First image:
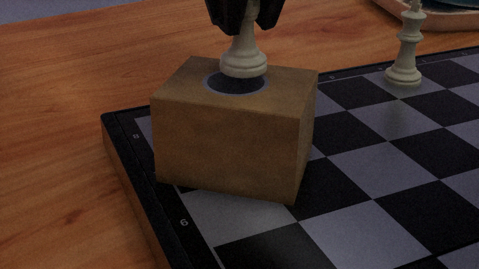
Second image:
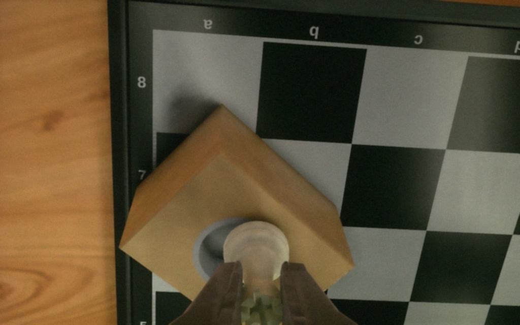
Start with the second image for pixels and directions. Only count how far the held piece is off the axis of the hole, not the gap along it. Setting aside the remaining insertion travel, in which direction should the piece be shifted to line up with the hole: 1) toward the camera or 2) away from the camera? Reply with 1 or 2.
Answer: 2
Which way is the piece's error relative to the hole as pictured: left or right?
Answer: Right
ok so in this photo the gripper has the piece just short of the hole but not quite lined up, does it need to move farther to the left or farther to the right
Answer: farther to the left
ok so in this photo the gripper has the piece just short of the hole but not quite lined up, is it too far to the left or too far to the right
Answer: too far to the right
